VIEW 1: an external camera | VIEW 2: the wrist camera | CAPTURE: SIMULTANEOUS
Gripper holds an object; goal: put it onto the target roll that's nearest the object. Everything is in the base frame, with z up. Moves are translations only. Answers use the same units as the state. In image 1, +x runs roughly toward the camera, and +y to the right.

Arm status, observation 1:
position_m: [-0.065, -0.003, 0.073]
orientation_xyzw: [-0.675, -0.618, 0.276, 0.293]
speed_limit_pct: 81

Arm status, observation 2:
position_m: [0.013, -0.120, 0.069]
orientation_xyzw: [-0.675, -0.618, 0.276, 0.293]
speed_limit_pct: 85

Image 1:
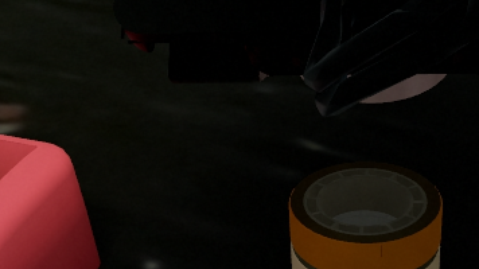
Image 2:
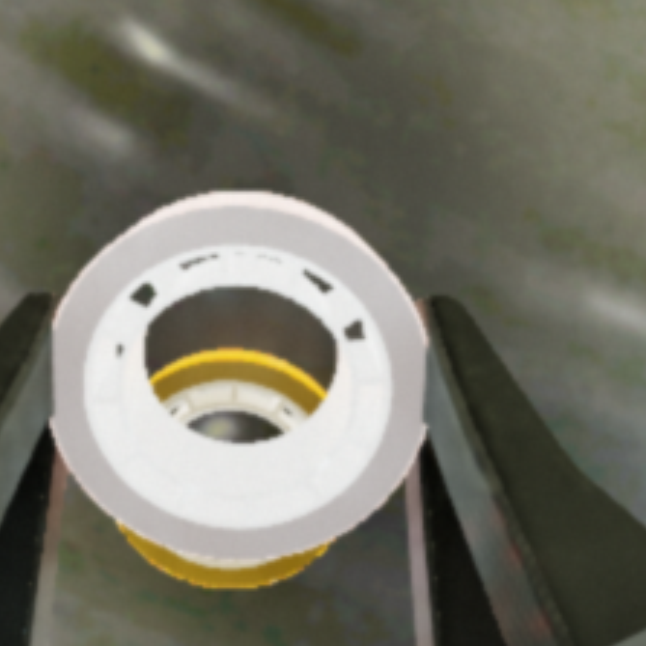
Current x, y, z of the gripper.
[0.013, -0.120, 0.069]
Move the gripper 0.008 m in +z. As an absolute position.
[0.013, -0.120, 0.077]
